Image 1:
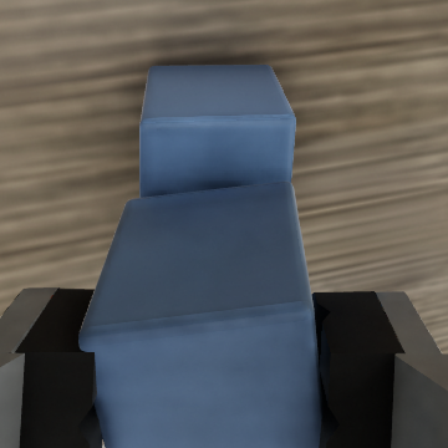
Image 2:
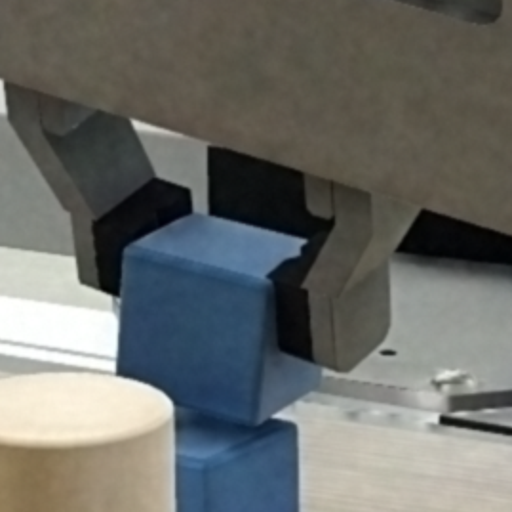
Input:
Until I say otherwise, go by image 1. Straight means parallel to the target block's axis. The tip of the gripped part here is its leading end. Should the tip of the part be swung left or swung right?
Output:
It should be swung left.
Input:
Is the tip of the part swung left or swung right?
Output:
It's swung right.
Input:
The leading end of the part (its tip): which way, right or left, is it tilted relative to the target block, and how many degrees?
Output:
Right, 7°
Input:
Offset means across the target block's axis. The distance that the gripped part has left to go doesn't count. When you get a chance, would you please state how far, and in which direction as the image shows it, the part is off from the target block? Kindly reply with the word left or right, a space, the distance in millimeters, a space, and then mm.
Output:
left 0.9 mm
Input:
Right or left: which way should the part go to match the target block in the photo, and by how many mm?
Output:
Right, 0.9 mm
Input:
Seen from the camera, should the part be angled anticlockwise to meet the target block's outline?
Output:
No
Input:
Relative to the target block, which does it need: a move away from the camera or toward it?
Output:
toward
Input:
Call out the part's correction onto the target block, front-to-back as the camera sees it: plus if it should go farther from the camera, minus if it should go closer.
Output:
-9.2 mm
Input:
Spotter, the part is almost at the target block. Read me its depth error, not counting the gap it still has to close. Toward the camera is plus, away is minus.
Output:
-9.2 mm
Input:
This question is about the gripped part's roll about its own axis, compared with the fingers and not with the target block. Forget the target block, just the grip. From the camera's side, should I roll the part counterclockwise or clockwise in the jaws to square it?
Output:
clockwise
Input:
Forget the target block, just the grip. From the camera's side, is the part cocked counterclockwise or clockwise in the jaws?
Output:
counterclockwise
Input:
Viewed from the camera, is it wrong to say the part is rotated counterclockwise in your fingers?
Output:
No
